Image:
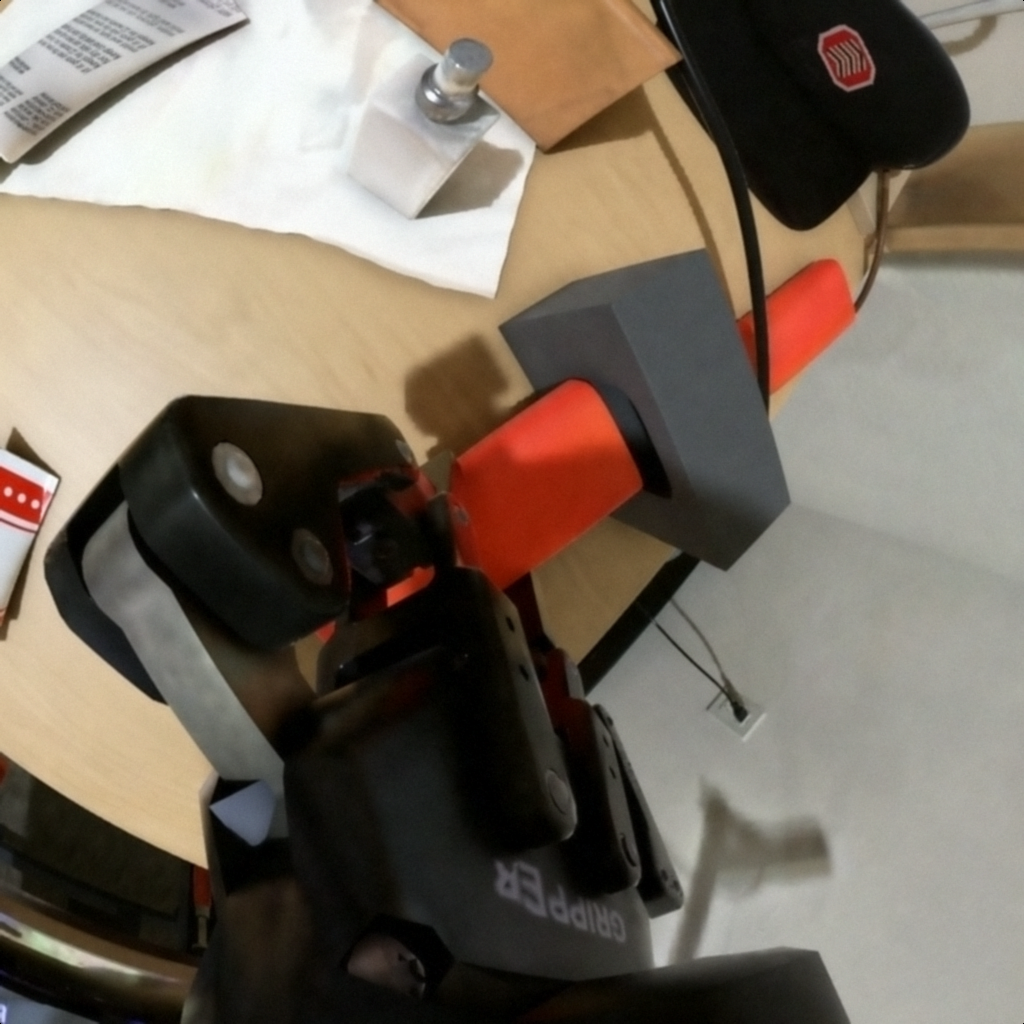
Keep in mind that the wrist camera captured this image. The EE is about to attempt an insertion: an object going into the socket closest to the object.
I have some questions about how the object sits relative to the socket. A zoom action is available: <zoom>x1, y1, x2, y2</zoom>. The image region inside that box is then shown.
<zoom>310, 280, 790, 760</zoom>
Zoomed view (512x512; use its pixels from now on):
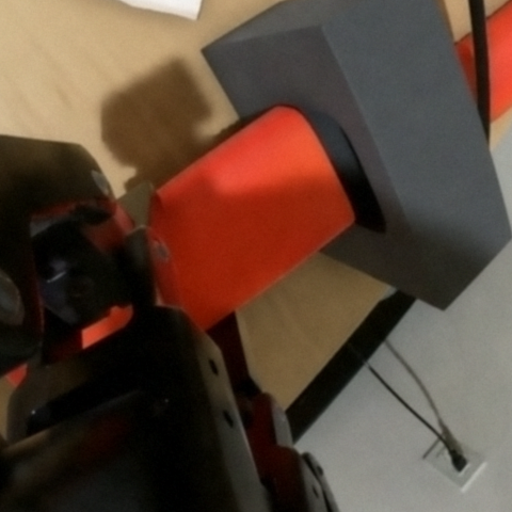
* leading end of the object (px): [317, 164]
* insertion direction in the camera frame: [0.78, -0.61, 0.17]
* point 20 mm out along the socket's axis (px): [293, 214]
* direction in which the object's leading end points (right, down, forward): [0.80, -0.59, 0.11]
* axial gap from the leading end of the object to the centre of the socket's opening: 2.6 mm
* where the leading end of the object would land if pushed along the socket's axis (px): [323, 159]

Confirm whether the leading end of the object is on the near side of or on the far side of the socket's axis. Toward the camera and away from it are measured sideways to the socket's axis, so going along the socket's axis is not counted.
far side

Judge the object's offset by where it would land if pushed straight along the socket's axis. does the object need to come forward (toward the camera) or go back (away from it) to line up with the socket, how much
forward, 5.3 mm

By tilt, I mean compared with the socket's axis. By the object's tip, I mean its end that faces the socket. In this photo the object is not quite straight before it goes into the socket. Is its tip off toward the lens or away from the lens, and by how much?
Toward the lens, 4°

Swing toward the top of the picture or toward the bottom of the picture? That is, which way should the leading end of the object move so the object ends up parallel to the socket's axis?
up

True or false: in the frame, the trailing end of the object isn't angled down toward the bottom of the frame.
True
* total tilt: 4 degrees
